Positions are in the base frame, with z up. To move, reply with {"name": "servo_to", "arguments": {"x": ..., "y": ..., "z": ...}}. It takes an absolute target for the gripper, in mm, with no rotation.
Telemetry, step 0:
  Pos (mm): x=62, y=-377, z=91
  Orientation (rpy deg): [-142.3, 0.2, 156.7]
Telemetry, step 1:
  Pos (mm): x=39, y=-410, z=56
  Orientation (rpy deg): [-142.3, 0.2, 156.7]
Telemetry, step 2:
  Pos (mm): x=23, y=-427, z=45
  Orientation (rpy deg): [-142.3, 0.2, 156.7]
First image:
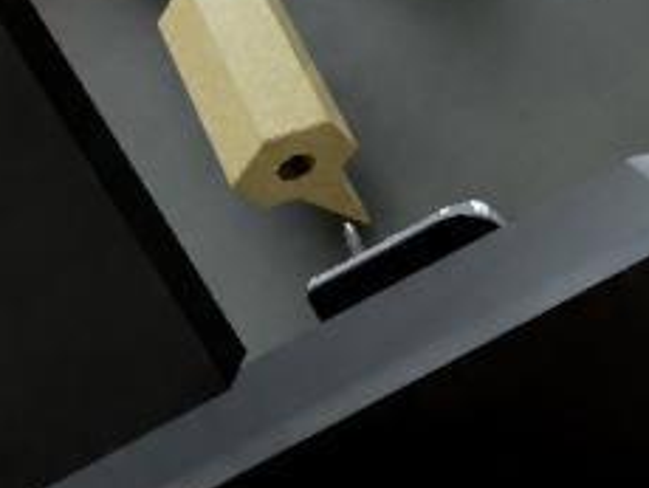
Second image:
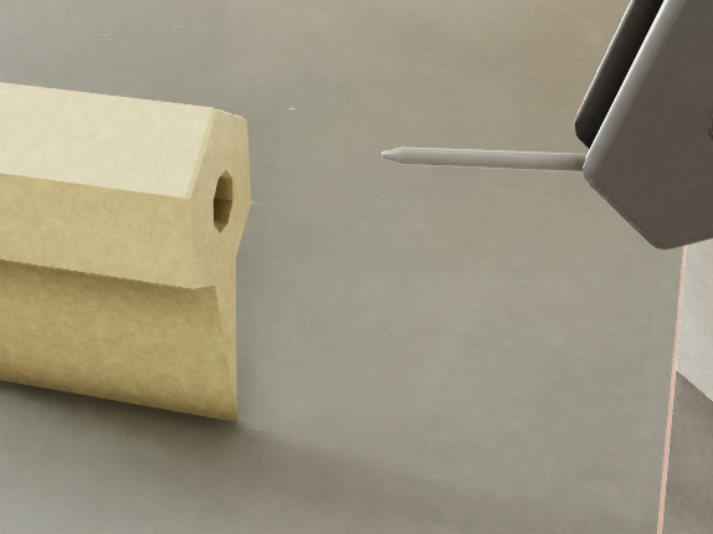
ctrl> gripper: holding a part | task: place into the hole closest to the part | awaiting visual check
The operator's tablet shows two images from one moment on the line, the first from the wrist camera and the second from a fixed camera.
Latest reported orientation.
[-142.3, 0.2, 156.7]
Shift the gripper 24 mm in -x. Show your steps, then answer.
Now at x=23, y=-427, z=45
Move by x=-24, y=0, z=0
x: 23 - 24 = -1
y: -427 + 0 = -427
z: 45 + 0 = 45
Final answer: {"name": "servo_to", "arguments": {"x": -1, "y": -427, "z": 45}}
